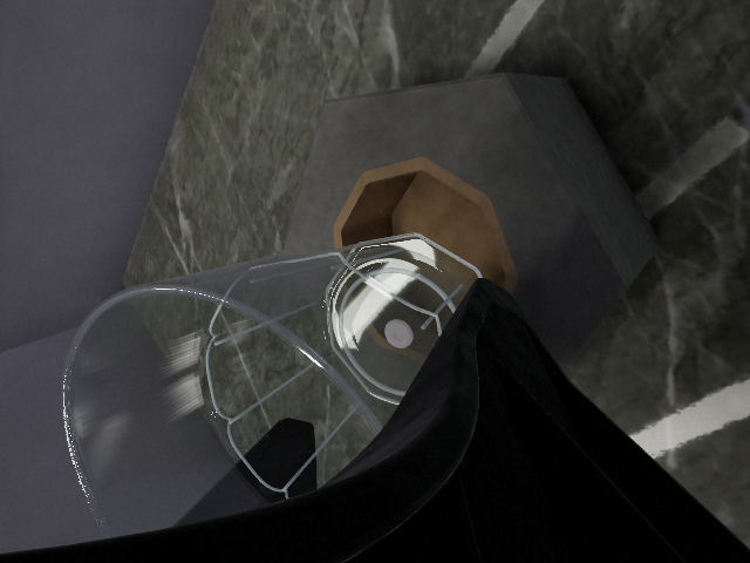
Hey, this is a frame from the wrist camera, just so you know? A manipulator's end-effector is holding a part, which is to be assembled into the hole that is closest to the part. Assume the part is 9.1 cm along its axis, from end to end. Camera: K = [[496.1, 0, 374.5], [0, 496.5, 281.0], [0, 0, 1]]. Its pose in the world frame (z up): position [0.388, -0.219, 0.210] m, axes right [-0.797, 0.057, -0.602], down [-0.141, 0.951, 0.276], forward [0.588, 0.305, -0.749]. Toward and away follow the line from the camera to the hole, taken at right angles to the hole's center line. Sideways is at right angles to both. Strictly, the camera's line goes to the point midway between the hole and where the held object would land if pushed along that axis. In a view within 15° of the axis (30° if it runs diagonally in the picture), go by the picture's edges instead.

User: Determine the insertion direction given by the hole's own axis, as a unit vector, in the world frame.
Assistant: [0.00, 0.00, -1.00]

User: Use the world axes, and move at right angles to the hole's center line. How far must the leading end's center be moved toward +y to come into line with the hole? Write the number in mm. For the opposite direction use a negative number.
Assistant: -12.4

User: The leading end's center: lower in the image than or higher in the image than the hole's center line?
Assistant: lower

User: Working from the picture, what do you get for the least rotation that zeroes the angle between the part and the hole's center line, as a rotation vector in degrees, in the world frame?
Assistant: [-1, 11, 0]

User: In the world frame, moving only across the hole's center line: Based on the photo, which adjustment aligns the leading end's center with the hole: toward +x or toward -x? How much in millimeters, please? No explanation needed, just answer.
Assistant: +x, 12.2 mm

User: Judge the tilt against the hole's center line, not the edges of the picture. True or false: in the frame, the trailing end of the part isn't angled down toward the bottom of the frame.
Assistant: False

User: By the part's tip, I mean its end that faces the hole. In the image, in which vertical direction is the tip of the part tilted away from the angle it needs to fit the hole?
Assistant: Up

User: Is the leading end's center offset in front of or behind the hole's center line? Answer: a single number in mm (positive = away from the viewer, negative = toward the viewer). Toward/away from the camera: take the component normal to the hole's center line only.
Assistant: -3.6

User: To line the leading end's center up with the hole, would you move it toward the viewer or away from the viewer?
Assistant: away

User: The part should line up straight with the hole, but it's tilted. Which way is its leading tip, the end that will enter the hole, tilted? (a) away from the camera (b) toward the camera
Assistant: a

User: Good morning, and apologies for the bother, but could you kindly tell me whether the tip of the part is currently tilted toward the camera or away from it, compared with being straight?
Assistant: Away

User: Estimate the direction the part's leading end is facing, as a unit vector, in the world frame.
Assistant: [0.20, 0.02, -0.98]

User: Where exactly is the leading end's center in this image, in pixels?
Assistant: (408, 325)

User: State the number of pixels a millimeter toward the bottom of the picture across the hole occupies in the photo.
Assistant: 2.7

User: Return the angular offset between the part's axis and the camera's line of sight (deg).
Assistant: 31.2°

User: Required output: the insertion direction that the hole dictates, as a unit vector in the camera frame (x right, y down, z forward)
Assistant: [0.60, -0.28, 0.75]

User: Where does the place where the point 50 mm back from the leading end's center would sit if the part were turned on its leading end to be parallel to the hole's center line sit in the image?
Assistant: (301, 391)

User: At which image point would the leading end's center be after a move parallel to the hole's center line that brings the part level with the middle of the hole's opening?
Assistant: (442, 303)
